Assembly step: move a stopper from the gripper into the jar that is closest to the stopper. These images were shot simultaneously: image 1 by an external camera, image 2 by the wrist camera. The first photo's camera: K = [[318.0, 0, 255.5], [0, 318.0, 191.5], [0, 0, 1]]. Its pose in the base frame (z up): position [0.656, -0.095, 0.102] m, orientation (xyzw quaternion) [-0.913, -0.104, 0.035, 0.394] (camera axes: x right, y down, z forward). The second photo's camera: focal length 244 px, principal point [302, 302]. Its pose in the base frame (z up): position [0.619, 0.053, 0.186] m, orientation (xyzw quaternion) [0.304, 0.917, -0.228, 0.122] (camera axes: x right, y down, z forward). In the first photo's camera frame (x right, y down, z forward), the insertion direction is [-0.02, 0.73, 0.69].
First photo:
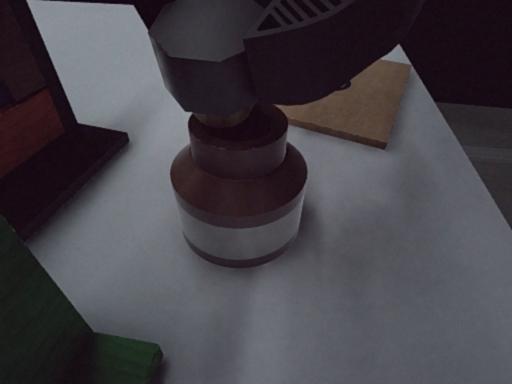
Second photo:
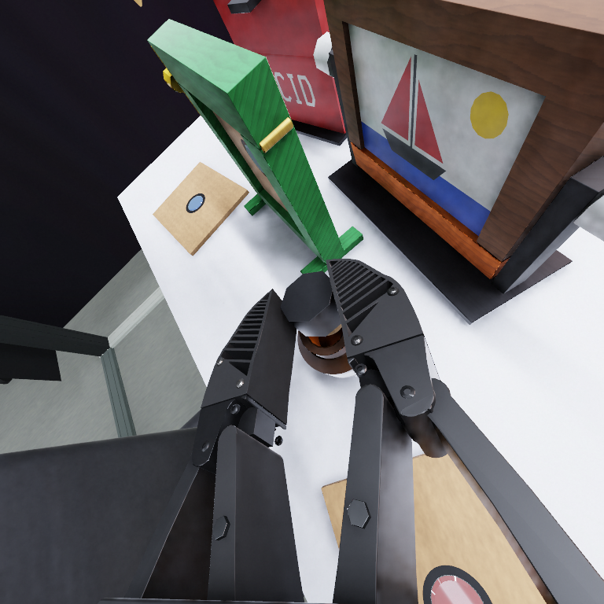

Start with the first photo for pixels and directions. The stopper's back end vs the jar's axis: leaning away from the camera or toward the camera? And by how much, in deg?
Toward, 15°
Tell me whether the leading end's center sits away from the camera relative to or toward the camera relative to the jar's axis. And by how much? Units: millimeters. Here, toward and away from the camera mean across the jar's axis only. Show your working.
The first photo: leading end at [223, 106], jar at [238, 120]
The second photo: leading end at [329, 320], jar at [324, 327]
Let g be the gap along the axis, d the offset away from the first photo's camera, and s the offset to the right in the first photo
s ≈ -5.0 mm
In the first photo it looks 4.4 mm out along the axis: 0.86 g + 0.51 d + 0.01 s = 4.4
In the second photo it looks 0.3 mm out along the axis: 0.38 g - 0.92 d - 0.09 s = 0.3
Solving: g = 4.1 mm, d = 1.8 mm
Answer: Away, 1.8 mm
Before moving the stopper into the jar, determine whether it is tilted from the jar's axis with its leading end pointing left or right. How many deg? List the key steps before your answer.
Leading end at [223, 106]
20 mm back along its center line: [215, 53]
If it were straight, that would be at [219, 44]
The difference has a component of 3.6 px left
At about 3.52 px/mm, that's 3.6 / 3.52 = 1.0 mm
Its back end leans asin(1.0 / 20) = 3° that way, so its leading end points right
Answer: Right, 3°
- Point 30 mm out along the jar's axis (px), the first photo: [236, 23]
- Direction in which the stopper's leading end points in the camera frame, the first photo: [0.01, 0.52, 0.85]
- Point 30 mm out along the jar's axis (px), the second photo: [307, 312]
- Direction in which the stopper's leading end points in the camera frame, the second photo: [0.50, 0.50, 0.70]
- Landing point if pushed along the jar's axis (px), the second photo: [331, 322]
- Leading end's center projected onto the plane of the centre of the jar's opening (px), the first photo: [223, 117]
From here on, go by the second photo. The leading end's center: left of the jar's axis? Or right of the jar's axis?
Right
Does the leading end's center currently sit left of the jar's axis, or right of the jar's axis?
Right
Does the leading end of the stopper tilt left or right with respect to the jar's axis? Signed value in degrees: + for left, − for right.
-10
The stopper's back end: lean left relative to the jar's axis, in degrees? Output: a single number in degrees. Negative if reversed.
10
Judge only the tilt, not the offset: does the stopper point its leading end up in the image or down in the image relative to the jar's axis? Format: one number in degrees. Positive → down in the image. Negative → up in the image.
12
